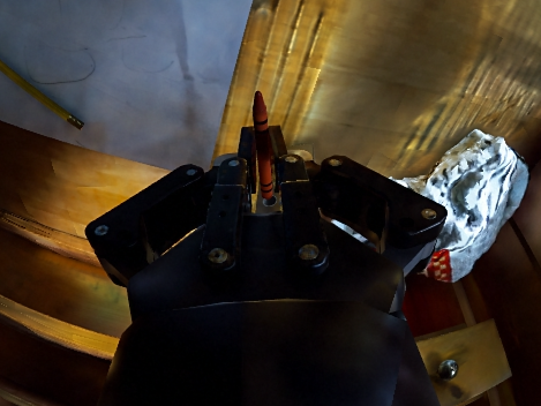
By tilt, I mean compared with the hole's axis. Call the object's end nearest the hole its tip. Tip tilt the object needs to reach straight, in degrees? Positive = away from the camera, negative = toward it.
-3.0°
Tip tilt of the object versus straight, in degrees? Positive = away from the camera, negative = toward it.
+3.0°
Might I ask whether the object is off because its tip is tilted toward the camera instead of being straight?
No
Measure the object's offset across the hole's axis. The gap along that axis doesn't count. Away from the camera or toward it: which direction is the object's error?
Toward the camera.
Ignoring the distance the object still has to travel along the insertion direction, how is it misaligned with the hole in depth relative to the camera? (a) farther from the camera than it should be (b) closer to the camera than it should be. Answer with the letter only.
b
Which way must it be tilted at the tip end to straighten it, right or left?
right
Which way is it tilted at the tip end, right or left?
left
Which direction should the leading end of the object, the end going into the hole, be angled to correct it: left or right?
right
